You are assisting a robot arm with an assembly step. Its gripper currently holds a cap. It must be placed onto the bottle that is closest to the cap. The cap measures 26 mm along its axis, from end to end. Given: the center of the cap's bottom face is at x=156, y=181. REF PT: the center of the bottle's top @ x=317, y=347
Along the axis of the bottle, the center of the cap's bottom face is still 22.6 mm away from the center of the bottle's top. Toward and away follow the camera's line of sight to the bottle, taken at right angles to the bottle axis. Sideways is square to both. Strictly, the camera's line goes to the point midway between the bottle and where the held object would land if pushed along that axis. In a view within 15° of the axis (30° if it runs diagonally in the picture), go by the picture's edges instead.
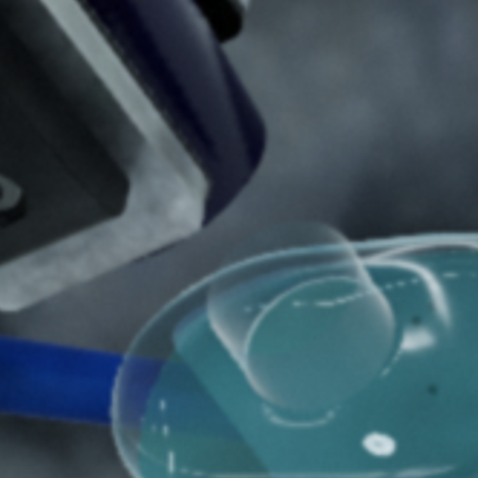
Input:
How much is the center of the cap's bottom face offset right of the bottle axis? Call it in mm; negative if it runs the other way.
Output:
-4
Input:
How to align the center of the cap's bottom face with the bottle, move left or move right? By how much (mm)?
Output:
4 mm right
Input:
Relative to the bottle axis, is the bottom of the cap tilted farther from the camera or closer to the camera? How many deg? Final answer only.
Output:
15° closer
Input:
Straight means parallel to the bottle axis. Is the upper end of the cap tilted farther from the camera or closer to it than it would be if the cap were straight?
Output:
farther
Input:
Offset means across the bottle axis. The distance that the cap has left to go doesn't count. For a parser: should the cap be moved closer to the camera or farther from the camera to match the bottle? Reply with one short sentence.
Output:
It should be moved closer to the camera.
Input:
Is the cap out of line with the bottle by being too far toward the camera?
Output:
No
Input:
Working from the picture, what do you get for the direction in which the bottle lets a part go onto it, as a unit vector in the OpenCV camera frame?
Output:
[0.27, 0.46, 0.85]
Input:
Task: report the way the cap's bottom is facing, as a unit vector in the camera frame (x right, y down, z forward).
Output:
[0.38, 0.62, 0.68]
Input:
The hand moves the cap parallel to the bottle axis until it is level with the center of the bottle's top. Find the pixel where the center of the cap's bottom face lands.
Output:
x=250, y=319
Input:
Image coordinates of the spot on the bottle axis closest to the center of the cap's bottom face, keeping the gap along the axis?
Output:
x=228, y=209
